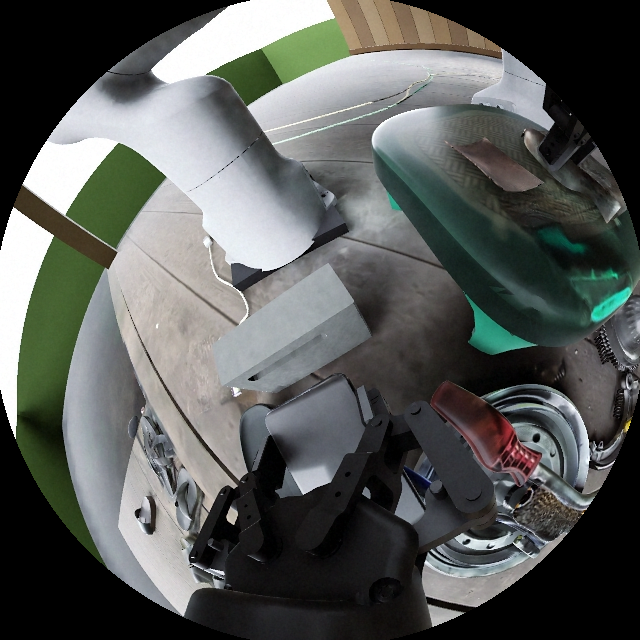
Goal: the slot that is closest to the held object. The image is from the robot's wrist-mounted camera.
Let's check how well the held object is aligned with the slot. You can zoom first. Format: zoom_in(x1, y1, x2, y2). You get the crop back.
zoom_in(190, 300, 390, 500)
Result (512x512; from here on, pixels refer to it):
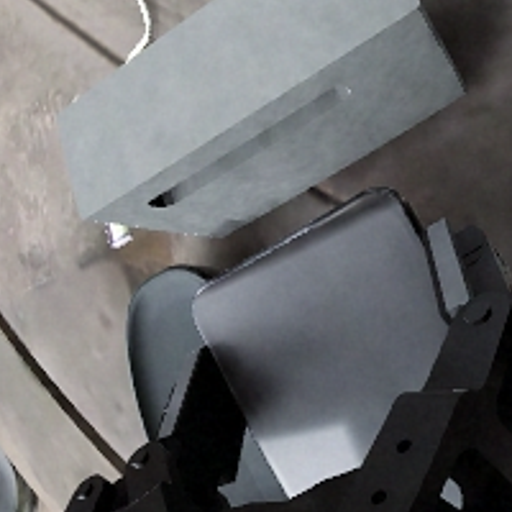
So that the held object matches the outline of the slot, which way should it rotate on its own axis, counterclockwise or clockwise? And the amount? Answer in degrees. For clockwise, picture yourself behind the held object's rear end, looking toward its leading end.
0°
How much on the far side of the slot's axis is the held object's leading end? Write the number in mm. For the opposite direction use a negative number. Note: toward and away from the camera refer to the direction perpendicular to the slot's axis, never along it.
-7.4
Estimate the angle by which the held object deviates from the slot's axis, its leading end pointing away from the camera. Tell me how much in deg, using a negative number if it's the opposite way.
-3
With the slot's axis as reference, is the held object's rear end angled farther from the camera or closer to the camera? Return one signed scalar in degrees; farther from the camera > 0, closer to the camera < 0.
3
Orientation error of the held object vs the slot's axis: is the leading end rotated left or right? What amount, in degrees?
3° left
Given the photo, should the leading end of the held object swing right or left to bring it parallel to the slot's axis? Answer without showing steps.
right
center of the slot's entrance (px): (244, 152)
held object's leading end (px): (281, 240)
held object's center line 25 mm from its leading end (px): (324, 320)
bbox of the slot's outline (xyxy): [147, 86, 350, 207]
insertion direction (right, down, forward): [-0.42, -0.78, 0.47]
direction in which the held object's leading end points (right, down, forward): [-0.47, -0.78, 0.41]
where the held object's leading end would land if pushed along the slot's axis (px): (240, 143)
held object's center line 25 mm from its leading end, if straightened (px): (319, 322)
